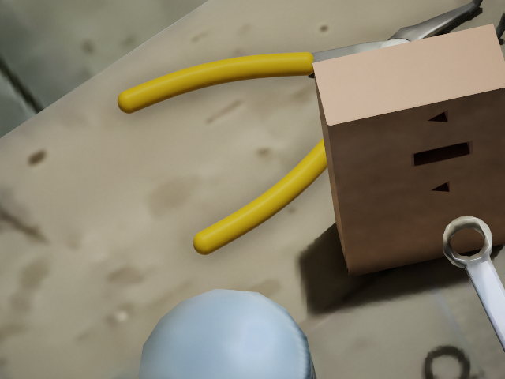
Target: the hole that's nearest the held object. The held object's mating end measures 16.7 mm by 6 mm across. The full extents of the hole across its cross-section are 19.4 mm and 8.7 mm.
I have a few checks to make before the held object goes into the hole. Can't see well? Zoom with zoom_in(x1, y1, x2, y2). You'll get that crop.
zoom_in(195, 69, 505, 379)
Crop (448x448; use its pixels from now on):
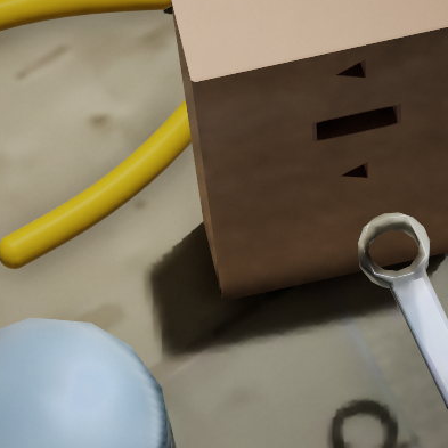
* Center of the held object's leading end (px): (379, 219)
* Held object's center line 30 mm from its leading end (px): (434, 333)
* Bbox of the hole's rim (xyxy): [316, 105, 397, 141]
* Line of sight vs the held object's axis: 72.2 deg
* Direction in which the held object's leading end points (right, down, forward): [-0.37, -0.85, 0.37]
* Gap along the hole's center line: 26 mm
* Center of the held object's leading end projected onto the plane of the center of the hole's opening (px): (352, 124)
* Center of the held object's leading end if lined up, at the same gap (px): (383, 218)

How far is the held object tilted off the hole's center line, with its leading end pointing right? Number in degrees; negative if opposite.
-9.5

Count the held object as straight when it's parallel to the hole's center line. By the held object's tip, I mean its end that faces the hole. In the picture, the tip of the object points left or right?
left

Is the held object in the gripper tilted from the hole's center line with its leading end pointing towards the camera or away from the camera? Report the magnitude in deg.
Towards, 9.0 deg
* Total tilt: 13.0 deg
